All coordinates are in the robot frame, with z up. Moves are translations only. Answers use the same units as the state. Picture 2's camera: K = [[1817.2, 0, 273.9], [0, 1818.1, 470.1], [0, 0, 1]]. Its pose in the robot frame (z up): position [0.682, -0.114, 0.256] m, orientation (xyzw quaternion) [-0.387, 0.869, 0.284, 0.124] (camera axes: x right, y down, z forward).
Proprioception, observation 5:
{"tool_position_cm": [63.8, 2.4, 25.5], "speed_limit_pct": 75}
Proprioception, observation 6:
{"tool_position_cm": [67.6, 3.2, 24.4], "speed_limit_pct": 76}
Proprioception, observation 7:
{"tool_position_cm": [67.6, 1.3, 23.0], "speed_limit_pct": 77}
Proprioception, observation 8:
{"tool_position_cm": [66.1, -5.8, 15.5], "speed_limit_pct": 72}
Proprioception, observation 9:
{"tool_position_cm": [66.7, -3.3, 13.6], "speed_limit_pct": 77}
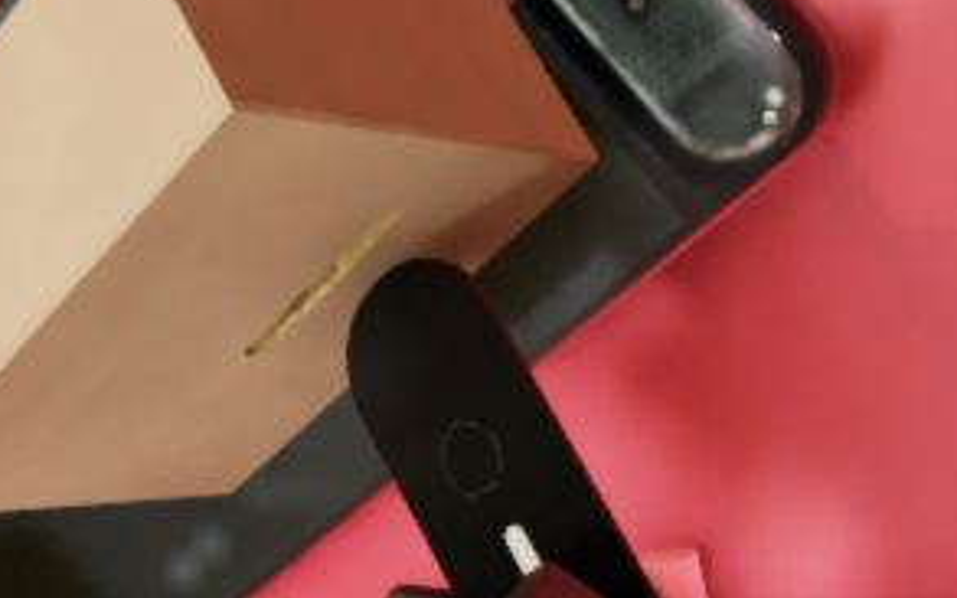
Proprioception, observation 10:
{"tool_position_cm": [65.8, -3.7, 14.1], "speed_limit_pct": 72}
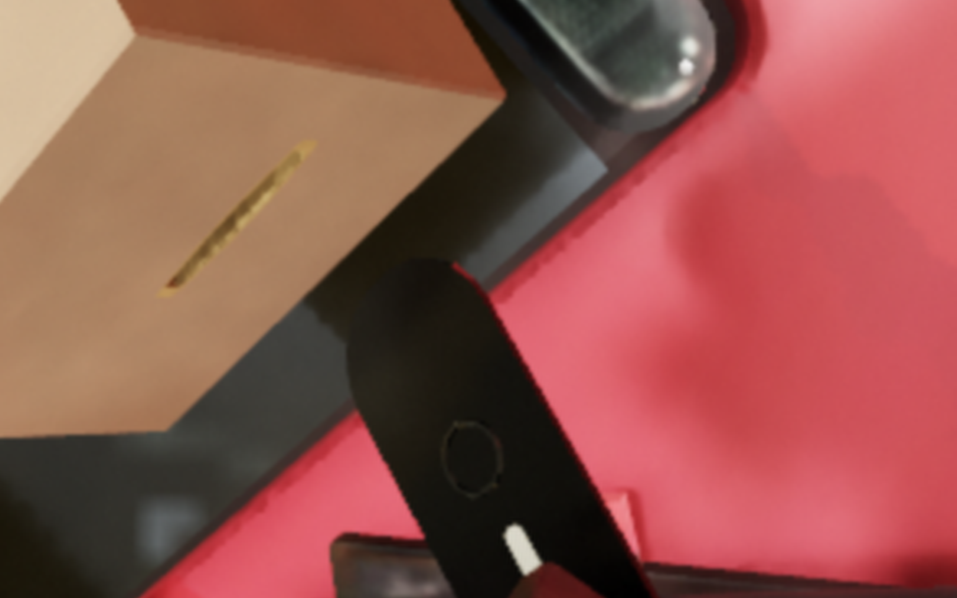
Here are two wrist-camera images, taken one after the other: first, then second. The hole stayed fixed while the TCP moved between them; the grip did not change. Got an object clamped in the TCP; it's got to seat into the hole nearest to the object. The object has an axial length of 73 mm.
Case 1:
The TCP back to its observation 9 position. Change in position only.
[0.9, 0.4, -0.5]

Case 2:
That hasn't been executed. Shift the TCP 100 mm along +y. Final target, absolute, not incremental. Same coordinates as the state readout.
[65.8, 6.3, 14.1]
